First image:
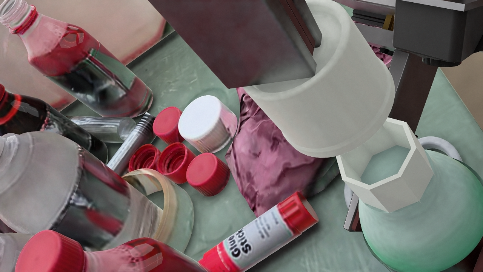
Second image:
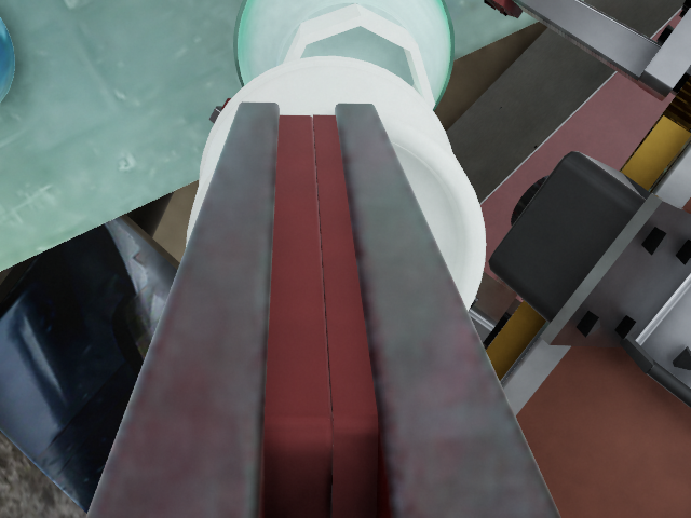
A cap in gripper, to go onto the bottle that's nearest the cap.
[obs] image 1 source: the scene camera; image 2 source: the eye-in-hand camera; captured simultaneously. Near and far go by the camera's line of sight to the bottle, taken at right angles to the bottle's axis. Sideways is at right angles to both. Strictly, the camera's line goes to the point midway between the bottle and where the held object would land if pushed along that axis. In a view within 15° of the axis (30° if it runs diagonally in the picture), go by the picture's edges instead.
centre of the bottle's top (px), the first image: (373, 151)
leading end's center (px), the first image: (338, 107)
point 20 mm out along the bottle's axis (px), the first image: (347, 117)
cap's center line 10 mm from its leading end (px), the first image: (321, 85)
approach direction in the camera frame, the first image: [0.53, 0.49, 0.69]
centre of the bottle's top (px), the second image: (354, 99)
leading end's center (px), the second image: (327, 180)
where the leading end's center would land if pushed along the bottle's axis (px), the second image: (323, 118)
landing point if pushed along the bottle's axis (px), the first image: (383, 164)

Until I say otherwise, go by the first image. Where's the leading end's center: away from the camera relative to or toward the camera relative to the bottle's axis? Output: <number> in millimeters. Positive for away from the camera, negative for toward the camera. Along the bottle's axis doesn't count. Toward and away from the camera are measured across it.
-5.9

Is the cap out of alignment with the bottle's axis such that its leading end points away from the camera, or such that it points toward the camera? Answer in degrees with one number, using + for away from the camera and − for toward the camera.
-1.5

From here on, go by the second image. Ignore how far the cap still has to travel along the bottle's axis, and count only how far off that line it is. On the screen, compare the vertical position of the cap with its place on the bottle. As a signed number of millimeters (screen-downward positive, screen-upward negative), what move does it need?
-3.1 mm

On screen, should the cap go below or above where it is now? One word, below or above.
above
